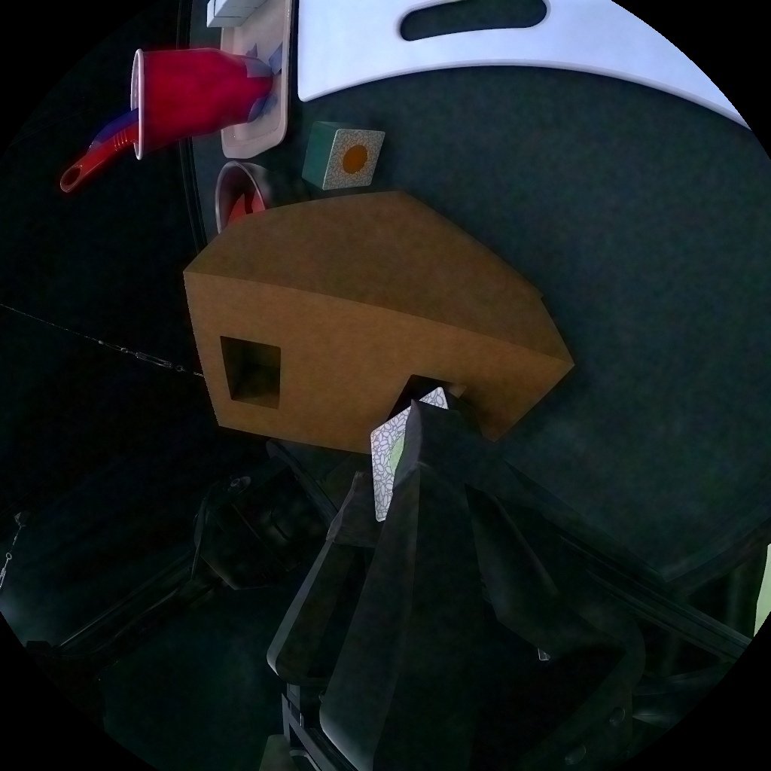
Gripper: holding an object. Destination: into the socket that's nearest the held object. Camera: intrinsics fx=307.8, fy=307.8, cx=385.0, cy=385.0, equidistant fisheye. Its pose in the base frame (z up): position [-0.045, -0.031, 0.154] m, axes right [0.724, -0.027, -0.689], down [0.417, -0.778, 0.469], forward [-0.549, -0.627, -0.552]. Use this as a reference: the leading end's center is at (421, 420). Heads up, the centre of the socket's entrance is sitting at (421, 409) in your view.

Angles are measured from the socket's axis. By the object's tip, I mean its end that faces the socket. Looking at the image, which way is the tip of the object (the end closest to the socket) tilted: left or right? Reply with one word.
left
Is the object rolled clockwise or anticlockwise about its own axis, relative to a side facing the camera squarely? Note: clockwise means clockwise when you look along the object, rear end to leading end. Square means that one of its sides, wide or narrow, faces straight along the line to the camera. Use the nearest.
Anticlockwise
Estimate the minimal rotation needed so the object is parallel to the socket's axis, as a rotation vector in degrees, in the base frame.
[1, -6, -2]
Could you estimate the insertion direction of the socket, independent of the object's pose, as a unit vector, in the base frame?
[-0.66, 0.21, -0.73]
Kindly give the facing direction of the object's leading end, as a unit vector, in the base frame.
[-0.73, 0.17, -0.66]
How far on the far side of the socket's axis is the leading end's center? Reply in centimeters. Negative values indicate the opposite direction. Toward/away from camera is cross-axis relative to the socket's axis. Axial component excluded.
-0.01
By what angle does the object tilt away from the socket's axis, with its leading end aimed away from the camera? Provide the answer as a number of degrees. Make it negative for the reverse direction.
2
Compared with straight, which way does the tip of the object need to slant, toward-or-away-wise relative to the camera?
Toward the camera
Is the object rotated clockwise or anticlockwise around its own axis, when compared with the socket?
Clockwise
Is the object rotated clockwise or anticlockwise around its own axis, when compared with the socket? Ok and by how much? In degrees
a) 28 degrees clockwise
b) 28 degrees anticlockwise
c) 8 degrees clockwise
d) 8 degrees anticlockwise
a
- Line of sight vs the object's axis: 56 degrees
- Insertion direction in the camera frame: [0.02, -0.78, 0.63]
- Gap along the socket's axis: 0.50 cm
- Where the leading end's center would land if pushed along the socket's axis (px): (420, 409)
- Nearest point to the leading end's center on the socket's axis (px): (421, 420)
